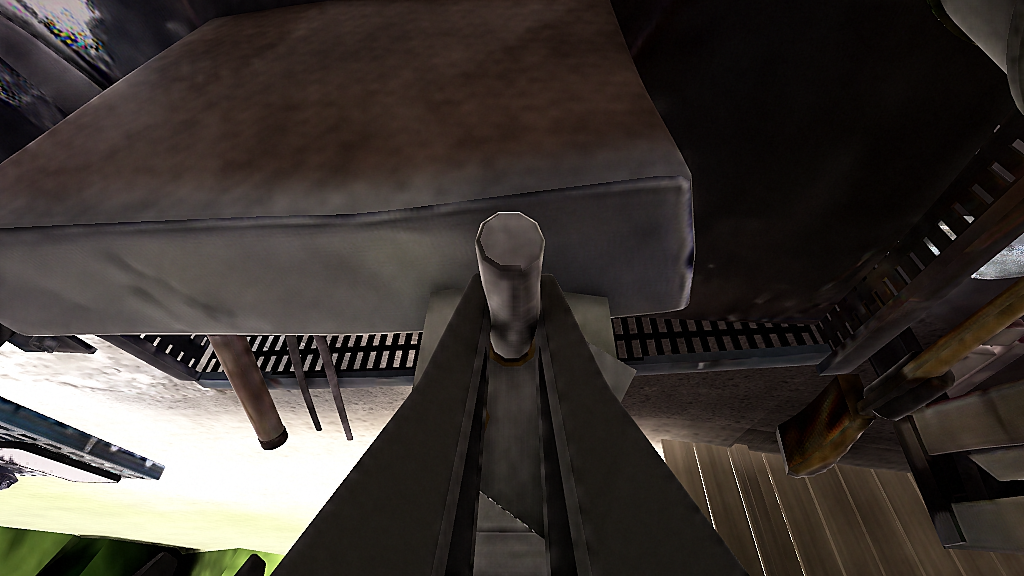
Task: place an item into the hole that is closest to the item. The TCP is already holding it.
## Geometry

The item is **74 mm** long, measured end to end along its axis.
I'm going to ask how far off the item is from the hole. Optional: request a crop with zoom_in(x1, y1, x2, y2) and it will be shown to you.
zoom_in(430, 240, 590, 400)
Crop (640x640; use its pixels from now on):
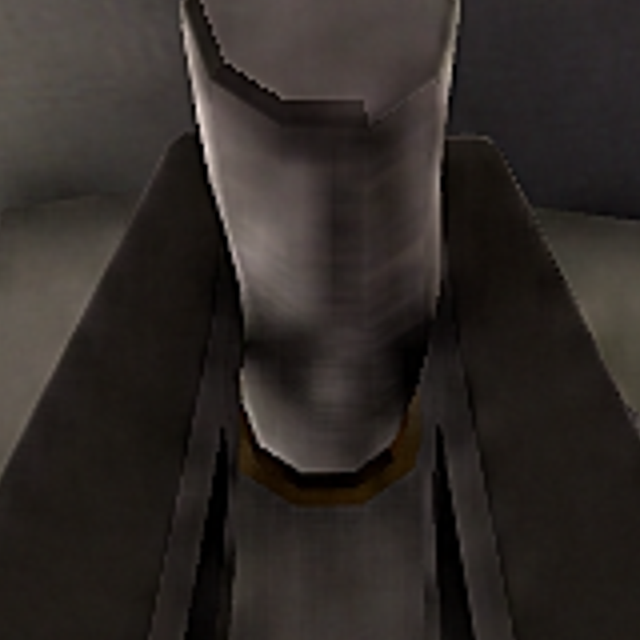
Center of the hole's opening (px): [324, 415]
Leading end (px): [323, 400]
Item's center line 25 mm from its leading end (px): [328, 333]
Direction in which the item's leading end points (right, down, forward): [-0.01, 0.28, 0.96]
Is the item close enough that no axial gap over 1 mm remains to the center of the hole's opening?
No
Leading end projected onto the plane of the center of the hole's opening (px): [322, 422]
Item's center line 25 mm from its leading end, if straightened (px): [332, 255]
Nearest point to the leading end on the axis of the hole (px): [325, 393]
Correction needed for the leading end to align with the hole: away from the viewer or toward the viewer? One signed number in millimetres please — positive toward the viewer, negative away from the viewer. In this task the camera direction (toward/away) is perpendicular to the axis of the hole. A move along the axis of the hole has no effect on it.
-0.5
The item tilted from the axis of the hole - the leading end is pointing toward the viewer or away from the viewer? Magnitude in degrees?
11° away
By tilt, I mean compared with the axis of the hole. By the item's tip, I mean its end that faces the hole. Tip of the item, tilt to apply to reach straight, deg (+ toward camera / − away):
11°
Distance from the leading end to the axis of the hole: 0.6 mm
